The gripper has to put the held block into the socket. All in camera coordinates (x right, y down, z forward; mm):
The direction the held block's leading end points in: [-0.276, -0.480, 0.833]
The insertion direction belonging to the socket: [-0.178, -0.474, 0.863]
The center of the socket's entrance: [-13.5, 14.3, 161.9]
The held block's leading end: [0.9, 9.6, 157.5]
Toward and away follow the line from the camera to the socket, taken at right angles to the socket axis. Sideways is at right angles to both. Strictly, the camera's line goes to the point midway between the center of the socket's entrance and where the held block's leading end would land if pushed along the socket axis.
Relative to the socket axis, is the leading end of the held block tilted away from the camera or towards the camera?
towards

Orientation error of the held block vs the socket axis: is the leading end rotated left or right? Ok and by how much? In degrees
5° left

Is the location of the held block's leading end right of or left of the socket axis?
right

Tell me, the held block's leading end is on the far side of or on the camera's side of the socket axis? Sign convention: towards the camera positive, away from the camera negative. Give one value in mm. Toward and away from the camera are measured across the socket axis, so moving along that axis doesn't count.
3
